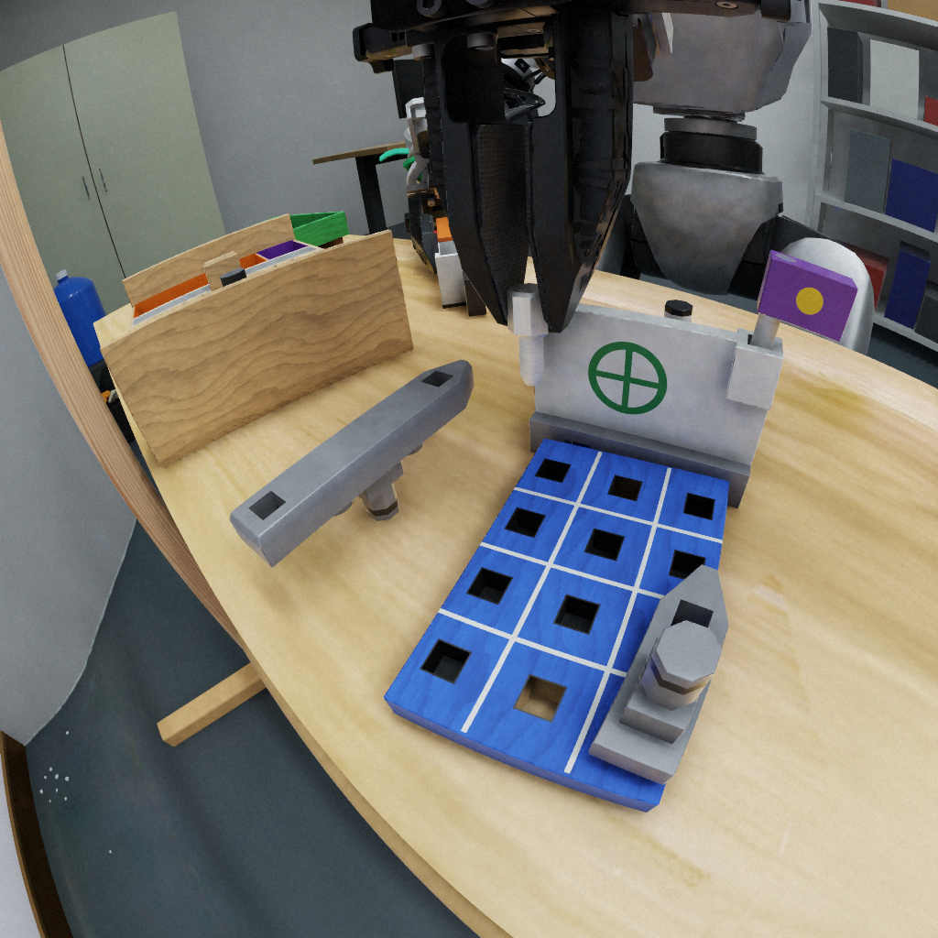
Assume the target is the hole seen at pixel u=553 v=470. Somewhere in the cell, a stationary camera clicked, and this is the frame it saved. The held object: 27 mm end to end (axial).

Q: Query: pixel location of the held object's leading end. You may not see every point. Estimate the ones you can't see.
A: (532, 383)
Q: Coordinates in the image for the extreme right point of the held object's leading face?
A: (541, 383)
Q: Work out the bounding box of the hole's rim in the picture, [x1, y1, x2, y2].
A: [536, 459, 570, 481]
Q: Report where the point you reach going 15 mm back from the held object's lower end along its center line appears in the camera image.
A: (530, 331)
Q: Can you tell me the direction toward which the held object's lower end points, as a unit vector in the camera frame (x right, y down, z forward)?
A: [0.08, 0.80, 0.59]
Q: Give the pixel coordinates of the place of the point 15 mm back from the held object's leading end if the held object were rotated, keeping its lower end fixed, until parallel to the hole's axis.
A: (529, 333)
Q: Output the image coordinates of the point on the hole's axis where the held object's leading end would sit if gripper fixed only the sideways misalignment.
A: (553, 396)
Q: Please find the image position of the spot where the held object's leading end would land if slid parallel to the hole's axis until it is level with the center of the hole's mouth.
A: (534, 455)
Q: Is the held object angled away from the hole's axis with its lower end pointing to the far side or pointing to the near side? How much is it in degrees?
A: 4° to the near side
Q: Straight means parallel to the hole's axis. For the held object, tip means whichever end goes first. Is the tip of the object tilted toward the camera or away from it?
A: toward
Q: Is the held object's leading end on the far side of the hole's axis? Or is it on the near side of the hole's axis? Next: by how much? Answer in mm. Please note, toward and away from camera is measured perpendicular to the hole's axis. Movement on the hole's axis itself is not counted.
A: 6.8 mm to the far side
